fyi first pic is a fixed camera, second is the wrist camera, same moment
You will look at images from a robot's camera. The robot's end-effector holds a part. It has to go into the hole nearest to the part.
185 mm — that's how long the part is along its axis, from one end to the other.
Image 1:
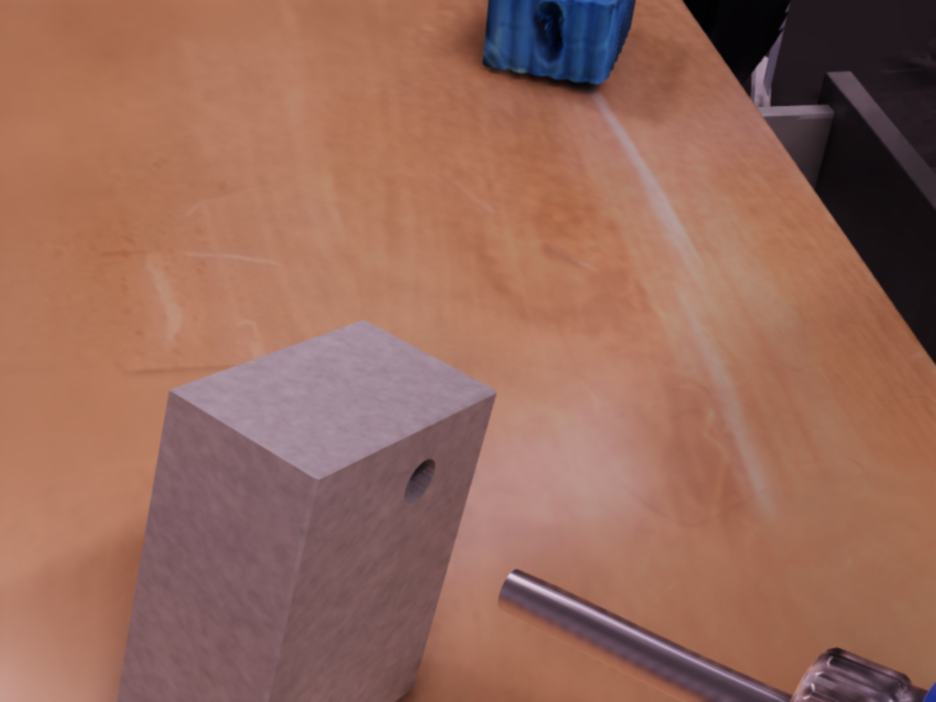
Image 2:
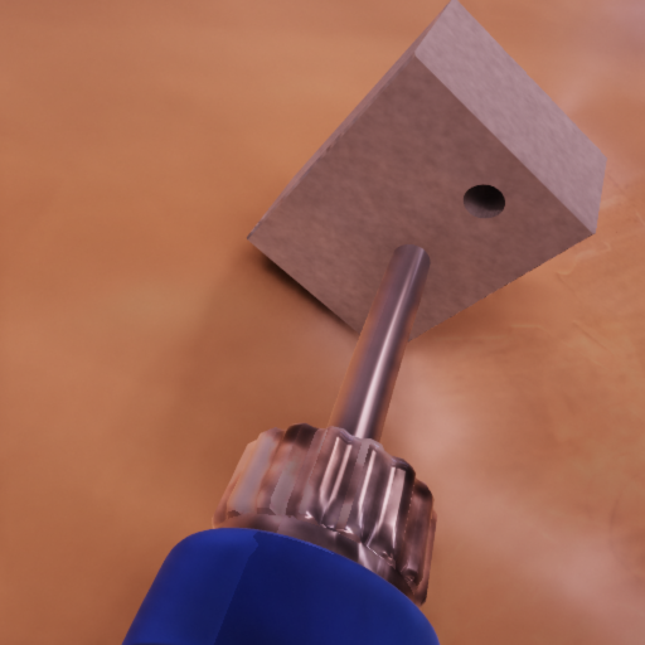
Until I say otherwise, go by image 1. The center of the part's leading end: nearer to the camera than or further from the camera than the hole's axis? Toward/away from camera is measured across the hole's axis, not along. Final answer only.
nearer

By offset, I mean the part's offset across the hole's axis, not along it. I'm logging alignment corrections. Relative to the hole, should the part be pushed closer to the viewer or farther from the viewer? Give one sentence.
It should be pushed farther from the viewer.

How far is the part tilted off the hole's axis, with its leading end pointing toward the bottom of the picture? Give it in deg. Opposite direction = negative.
6

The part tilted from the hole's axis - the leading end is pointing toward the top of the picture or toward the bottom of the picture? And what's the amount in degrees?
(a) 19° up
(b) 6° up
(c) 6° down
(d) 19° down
c

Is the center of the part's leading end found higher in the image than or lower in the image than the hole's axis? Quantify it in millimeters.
lower, 8.4 mm
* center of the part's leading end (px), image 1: [509, 589]
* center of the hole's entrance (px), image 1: [419, 481]
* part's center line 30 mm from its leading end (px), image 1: [666, 660]
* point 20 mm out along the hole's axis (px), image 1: [508, 533]
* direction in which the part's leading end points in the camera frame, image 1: [-0.85, -0.32, 0.43]
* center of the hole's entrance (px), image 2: [483, 201]
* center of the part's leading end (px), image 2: [410, 260]
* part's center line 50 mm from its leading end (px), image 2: [348, 465]
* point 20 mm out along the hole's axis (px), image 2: [463, 255]
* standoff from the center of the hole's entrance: 27.0 mm
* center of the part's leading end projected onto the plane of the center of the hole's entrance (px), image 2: [444, 188]
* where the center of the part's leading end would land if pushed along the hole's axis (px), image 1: [388, 516]
